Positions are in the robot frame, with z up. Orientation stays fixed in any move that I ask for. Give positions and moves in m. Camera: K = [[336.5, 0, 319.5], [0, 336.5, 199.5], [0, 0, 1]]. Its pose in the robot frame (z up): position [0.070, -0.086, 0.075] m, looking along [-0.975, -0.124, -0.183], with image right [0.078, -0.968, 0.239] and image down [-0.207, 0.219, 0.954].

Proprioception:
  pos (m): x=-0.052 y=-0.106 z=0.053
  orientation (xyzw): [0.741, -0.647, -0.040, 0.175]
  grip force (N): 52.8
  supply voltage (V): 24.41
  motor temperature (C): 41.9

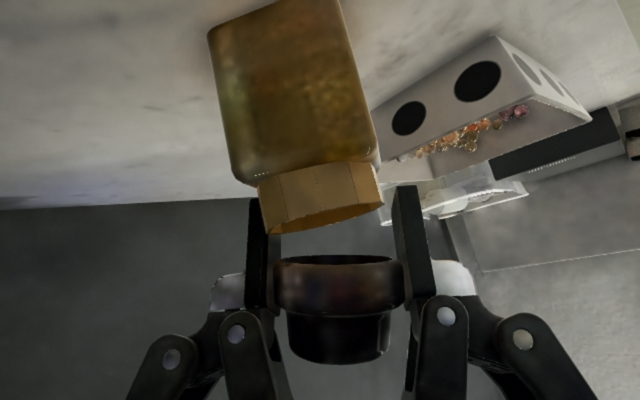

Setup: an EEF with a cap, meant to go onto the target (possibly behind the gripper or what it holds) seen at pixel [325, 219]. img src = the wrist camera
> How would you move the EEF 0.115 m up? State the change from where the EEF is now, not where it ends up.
x=0.000 y=0.000 z=0.115
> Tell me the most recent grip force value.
52.8 N
